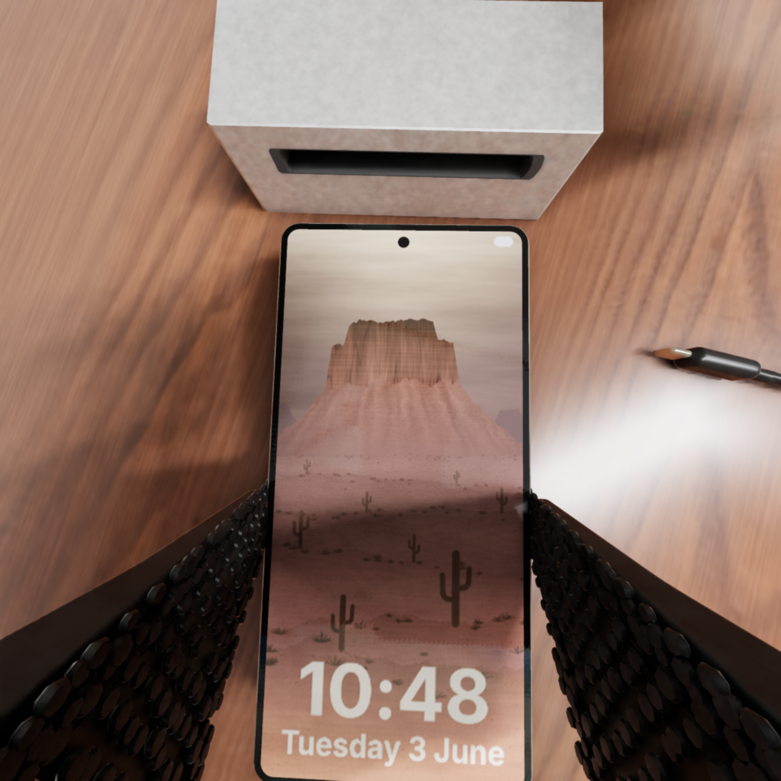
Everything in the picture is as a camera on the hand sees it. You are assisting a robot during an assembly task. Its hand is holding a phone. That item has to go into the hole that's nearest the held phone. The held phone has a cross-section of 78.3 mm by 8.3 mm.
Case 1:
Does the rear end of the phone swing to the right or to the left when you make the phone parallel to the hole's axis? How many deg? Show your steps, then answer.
Leading end at (404, 230)
50 mm back along its center line: (400, 383)
If it were straight, that would be at (398, 383)
The difference has a component of 2.0 px to the right
At about 3.2 px/mm, that's 2.0 / 3.2 = 0.6 mm
Its rear end leans asin(0.6 / 50) = 1° that way, so its leading end points to the left
Answer: left, 1°
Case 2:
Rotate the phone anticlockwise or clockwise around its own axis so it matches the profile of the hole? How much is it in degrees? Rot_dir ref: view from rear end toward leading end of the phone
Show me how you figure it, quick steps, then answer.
Across its leading end, its midline runs from (292, 228) to (518, 231)
Matched to the hole, that would run from (292, 228) to (517, 231)
So it's rolled about 0°
Answer: 0°
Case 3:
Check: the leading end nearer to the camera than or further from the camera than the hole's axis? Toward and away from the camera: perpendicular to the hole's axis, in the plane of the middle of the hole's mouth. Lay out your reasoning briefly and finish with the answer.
Leading end at (404, 230), hole at (406, 164)
Gap along the axis ≈ 20.4 mm
Pushed straight in, it lands at (406, 170)
Its miss has a component of 5.6 px further from the camera
Scale that way ≈ 2.43 px/mm
Offset = 5.6 / 2.43 = 2.3 mm
Answer: further
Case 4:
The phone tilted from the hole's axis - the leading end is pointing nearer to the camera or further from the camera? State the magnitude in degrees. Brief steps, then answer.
If it were straight, the phone would be seen about 59° from end-on
It's seen about 58° from end-on
Its rear end leans 59 - 58 = 1° nearer to the camera, so its leading end points further from the camera
Answer: further, 1°
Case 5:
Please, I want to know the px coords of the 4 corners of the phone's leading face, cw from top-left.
(288, 220), (523, 223), (513, 238), (296, 235)
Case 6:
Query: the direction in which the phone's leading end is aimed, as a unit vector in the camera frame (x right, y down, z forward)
[0.03, -1.00, 0.07]
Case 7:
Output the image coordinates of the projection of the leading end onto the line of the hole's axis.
(403, 225)
